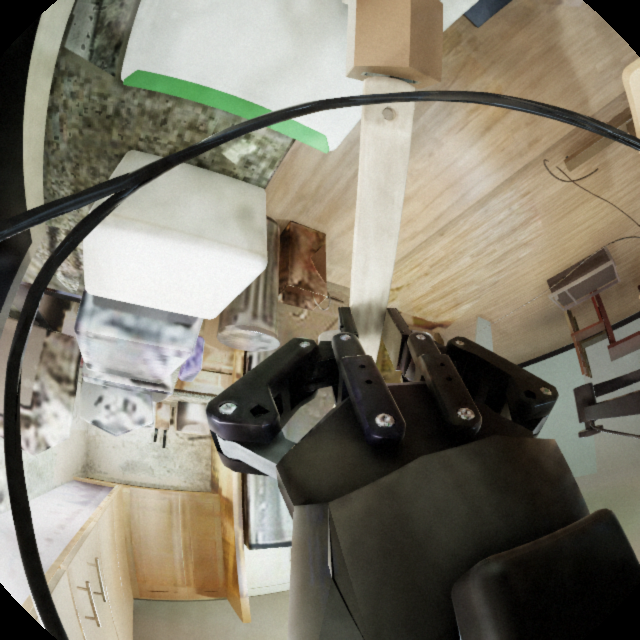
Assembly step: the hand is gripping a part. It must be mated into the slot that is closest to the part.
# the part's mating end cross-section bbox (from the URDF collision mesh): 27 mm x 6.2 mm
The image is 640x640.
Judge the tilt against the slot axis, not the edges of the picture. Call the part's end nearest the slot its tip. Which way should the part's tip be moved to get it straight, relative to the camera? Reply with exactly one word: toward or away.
toward
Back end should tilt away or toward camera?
away
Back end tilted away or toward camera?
toward
